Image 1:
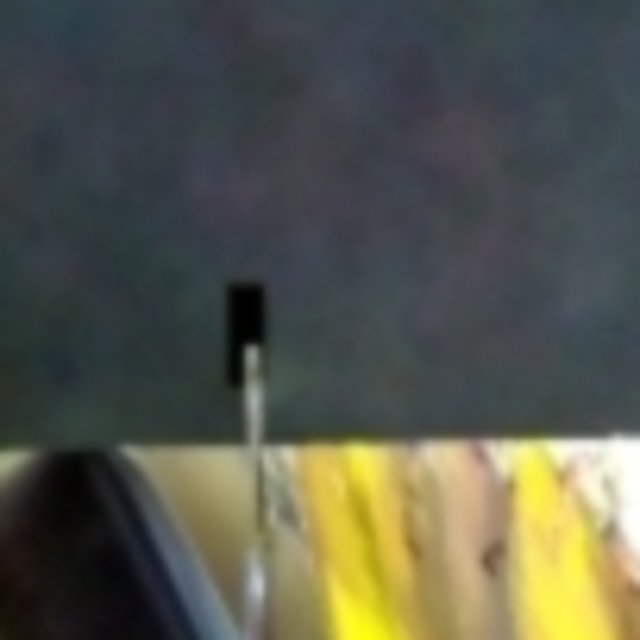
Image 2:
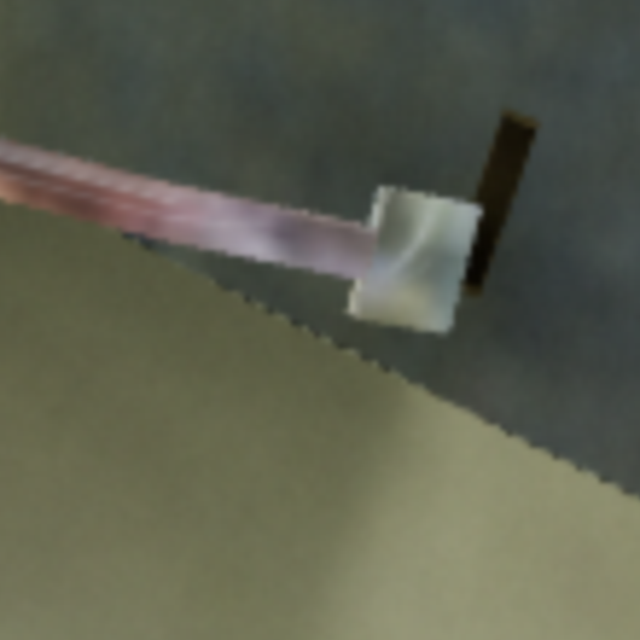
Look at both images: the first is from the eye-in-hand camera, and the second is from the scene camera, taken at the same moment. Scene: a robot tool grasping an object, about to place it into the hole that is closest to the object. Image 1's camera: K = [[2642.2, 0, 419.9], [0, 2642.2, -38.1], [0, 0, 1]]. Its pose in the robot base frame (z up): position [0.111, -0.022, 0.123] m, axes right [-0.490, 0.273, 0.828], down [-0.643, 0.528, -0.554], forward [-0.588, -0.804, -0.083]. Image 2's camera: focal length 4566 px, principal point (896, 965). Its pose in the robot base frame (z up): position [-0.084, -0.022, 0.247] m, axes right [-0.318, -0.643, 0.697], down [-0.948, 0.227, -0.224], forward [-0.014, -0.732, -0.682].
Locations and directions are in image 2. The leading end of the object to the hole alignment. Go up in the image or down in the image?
Up
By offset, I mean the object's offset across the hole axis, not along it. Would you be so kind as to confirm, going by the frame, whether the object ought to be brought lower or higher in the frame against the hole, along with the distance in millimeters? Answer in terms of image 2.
Higher, 3.9 mm
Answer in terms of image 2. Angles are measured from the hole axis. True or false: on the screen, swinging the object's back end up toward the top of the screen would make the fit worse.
False
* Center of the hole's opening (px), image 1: (246, 335)
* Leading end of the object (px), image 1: (253, 379)
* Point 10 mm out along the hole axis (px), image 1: (248, 381)
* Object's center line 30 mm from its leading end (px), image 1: (258, 561)
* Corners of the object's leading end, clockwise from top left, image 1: (247, 344), (258, 344), (259, 414), (247, 415)
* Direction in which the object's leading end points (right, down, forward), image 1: [-0.07, -0.33, 0.94]
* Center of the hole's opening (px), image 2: (492, 204)
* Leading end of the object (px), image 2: (460, 270)
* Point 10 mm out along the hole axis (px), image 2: (345, 155)
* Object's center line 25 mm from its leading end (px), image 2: (64, 186)
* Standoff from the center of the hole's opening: 0.9 mm
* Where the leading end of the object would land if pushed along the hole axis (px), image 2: (473, 274)
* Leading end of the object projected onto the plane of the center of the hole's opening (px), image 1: (253, 375)
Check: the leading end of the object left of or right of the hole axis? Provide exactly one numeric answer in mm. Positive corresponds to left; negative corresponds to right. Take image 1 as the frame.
-0.5
